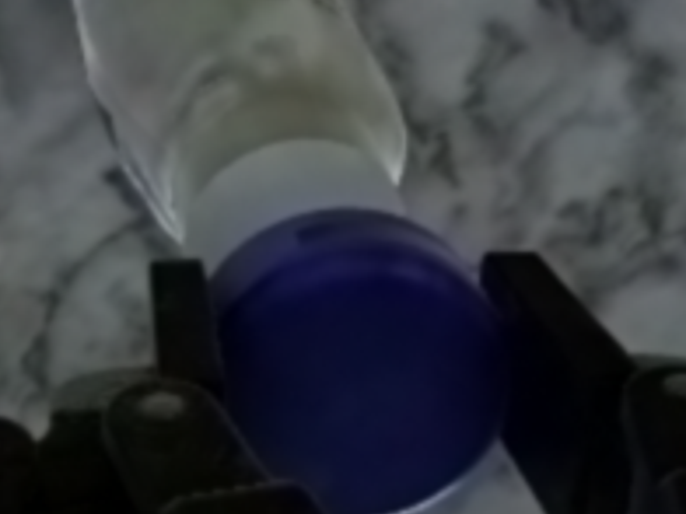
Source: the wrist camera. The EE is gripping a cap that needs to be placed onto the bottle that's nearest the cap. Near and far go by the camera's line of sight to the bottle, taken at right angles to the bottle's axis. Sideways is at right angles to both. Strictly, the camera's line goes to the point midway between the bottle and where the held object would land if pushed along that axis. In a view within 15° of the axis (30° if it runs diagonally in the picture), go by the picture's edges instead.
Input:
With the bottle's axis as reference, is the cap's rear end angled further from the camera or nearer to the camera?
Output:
nearer
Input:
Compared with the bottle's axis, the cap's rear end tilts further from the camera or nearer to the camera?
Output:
nearer
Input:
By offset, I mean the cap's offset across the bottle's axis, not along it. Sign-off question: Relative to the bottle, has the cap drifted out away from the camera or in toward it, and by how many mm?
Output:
In toward the camera, 5.6 mm
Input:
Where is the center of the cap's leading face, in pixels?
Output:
(334, 338)
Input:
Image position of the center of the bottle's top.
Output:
(294, 237)
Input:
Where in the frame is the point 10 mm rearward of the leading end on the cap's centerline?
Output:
(347, 374)
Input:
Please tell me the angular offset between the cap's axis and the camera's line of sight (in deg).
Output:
29
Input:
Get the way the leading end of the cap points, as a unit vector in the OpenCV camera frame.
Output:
[-0.01, -0.37, 0.93]
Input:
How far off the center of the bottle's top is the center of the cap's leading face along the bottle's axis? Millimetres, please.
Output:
34.6 mm
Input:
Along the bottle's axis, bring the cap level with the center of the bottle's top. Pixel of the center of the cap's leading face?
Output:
(286, 209)
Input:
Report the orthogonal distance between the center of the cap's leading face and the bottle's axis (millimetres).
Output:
5.6
